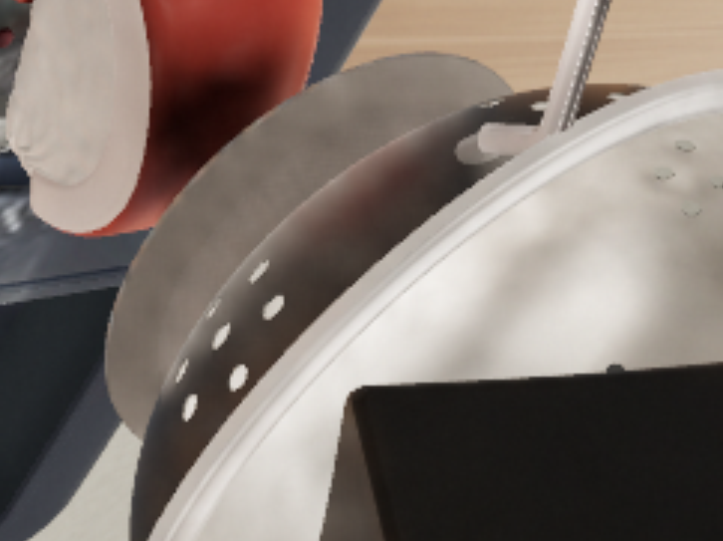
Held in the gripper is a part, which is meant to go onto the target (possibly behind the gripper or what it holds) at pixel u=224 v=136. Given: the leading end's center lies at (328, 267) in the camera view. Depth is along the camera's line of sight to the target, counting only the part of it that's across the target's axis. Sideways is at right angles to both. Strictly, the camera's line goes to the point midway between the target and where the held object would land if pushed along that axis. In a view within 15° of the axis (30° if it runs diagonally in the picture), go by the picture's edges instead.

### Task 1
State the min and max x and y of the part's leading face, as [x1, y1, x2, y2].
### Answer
[101, 50, 525, 455]
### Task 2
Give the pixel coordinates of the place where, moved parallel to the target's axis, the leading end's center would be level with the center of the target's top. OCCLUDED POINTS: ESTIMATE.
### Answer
(222, 157)
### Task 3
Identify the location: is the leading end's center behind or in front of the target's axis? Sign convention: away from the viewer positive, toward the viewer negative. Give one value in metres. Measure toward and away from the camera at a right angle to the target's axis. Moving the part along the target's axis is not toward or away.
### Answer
0.004
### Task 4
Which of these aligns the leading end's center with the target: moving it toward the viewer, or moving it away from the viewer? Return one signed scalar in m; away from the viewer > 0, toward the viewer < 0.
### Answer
-0.004
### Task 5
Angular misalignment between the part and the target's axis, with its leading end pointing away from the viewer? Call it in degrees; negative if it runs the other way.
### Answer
11
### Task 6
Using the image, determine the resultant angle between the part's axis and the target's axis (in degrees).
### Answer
11
